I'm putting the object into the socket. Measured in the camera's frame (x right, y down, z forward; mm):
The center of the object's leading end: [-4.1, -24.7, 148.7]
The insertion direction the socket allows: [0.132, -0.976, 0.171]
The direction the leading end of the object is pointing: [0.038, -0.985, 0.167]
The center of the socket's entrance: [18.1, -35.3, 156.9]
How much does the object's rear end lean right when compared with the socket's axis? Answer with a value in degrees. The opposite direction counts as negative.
5
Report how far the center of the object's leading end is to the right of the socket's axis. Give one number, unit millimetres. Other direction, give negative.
-20.5
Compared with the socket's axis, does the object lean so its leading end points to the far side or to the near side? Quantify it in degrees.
0°
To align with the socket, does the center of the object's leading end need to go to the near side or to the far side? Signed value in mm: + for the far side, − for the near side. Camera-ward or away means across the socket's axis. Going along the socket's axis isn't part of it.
6.2
